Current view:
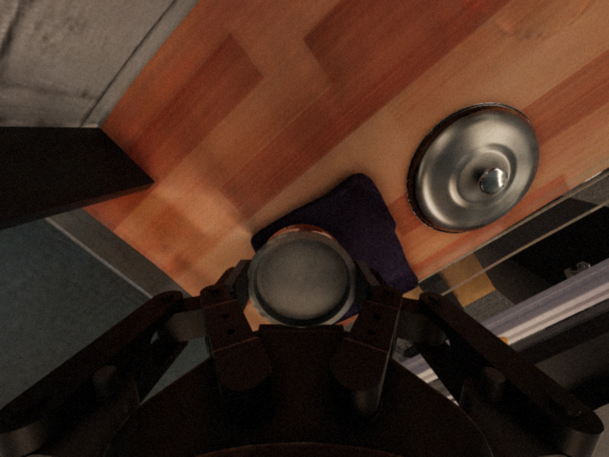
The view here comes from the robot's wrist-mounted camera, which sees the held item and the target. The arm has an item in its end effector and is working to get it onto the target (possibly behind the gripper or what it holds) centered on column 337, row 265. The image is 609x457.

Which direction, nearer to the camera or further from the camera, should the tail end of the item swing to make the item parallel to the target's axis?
Further
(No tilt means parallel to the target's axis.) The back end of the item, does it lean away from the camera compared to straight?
No
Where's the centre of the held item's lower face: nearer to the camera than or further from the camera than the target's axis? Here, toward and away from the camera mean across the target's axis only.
Nearer
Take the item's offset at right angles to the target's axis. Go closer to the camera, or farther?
Farther.
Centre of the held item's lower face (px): (302,264)
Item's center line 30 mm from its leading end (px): (301,284)
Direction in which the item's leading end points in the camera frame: [0.00, -0.25, 0.97]
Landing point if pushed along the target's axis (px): (302,258)
